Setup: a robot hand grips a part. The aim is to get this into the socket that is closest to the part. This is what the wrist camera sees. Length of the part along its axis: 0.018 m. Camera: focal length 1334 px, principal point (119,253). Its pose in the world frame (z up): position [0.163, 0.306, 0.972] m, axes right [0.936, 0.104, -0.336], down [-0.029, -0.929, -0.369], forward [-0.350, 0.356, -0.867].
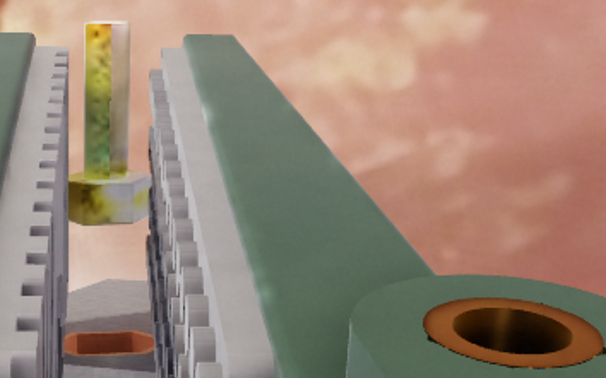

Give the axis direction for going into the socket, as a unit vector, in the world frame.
[-0.05, -0.86, -0.51]
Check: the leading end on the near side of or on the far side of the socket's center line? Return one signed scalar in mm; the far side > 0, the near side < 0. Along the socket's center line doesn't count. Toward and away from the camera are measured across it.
0.6
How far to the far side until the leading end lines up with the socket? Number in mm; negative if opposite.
-0.6
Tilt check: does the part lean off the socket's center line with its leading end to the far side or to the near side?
Far side
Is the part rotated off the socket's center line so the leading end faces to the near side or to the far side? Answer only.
Far side
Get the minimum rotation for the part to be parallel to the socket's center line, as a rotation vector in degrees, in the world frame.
[-5, -1, 2]
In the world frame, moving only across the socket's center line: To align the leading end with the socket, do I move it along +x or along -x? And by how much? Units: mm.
0.1 mm -x
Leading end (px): (106,217)
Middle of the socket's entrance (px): (107,342)
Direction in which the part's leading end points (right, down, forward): [0.03, 0.97, 0.24]
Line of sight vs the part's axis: 78°
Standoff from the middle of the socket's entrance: 11.5 mm
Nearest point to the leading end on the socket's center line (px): (102,218)
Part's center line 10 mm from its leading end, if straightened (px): (102,107)
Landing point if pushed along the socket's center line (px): (110,341)
